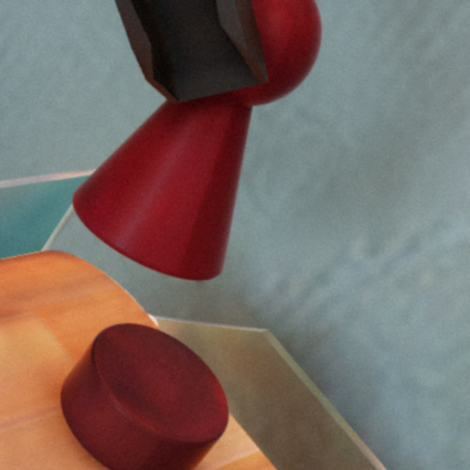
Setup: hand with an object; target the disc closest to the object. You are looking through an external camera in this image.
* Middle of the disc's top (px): (163, 381)
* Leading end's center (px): (146, 235)
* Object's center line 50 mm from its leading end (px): (243, 50)
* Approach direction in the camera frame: [-0.58, 0.65, 0.50]
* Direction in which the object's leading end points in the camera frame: [-0.48, 0.81, 0.35]
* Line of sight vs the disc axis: 55°
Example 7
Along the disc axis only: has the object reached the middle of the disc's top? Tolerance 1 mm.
No
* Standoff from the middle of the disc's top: 34.6 mm
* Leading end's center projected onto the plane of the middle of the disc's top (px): (74, 332)
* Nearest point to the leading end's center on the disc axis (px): (237, 288)
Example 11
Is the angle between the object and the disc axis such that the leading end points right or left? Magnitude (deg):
Right, 9°
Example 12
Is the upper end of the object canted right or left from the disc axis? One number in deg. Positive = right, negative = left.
-9
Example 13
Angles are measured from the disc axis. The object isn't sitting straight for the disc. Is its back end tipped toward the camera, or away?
Away
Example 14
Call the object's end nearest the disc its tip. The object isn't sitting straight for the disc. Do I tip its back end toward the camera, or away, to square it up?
Toward
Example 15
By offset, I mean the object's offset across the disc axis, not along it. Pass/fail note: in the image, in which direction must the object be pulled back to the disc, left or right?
Right
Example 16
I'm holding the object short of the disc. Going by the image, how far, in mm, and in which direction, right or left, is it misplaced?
24.6 mm, left
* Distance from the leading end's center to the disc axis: 25.4 mm
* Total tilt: 13°
